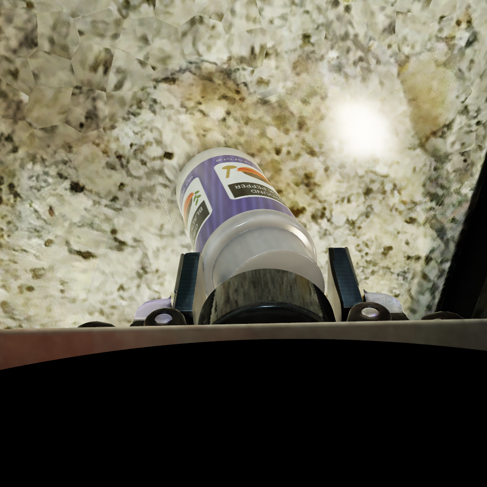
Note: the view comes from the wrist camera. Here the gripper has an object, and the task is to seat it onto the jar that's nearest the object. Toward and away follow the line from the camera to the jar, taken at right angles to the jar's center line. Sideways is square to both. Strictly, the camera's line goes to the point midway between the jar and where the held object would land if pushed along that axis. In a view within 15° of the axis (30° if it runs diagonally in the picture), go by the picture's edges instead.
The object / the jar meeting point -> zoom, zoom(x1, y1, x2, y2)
zoom(80, 200, 320, 440)
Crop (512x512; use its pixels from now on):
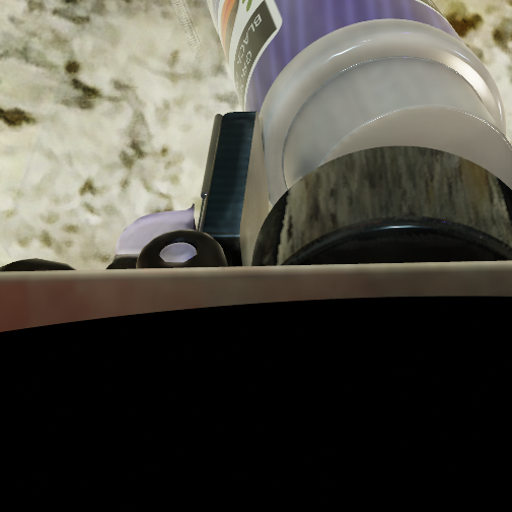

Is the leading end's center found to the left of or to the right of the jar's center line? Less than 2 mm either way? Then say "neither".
left

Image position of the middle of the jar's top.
[414, 207]

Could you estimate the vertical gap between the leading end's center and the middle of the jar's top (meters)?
0.0194 m

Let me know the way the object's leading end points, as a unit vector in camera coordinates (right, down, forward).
[0.00, -0.41, 0.91]

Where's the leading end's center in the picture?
[397, 275]

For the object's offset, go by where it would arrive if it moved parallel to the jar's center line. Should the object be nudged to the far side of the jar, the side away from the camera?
Yes

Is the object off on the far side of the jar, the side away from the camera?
No

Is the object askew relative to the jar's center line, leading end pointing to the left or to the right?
right

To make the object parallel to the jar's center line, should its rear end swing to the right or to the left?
right

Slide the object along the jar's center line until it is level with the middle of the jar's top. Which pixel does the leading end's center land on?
[367, 207]

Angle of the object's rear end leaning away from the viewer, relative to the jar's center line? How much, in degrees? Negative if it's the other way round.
-8

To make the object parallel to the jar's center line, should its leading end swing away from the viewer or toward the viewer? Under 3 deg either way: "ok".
toward

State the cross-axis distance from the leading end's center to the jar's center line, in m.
0.0083 m
